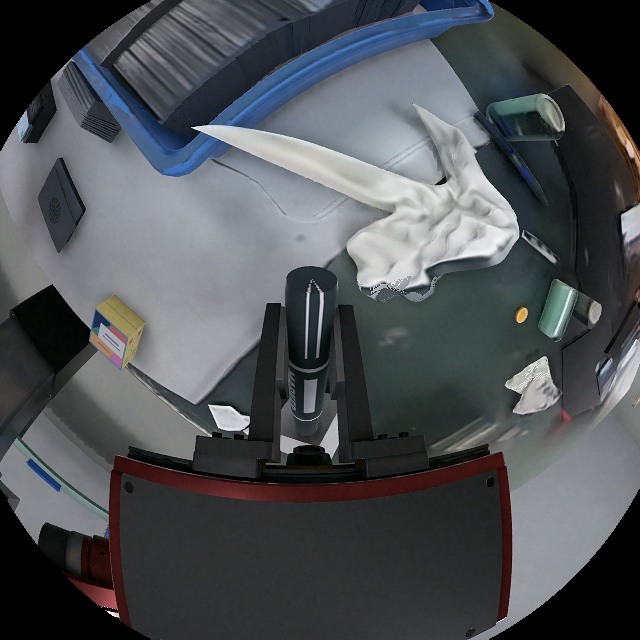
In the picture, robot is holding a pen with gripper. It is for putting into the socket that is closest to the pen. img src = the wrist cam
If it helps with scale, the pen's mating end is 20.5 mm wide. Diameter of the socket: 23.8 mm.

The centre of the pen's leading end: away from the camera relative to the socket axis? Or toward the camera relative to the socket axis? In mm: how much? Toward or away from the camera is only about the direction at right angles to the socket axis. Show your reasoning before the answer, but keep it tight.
Leading end at [305, 425], socket at [308, 425]
Gap along the axis ≈ 9.1 mm
Pushed straight in, it lands at [308, 431]
Its miss has a component of 5.0 px toward the camera
Scale that way ≈ 0.87 px/mm
Offset = 5.0 / 0.87 = 5.7 mm
Answer: Toward, 5.7 mm
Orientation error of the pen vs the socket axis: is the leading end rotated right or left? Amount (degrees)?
Left, 10°
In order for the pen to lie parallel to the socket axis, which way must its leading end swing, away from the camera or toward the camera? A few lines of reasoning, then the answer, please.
Leading end at [305, 425]
50 mm back along its center line: [306, 395]
If it were straight, that would be at [288, 382]
The difference has a component of 14.9 px toward the camera
At about 0.95 px/mm, that's 14.9 / 0.95 = 15.7 mm
Its tail end leans asin(15.7 / 50) = 18° that way, so its leading end points away from the camera
Answer: Toward
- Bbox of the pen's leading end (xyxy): [293, 414, 317, 436]
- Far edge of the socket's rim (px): [304, 416]
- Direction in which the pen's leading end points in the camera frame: [-0.06, 0.74, 0.67]
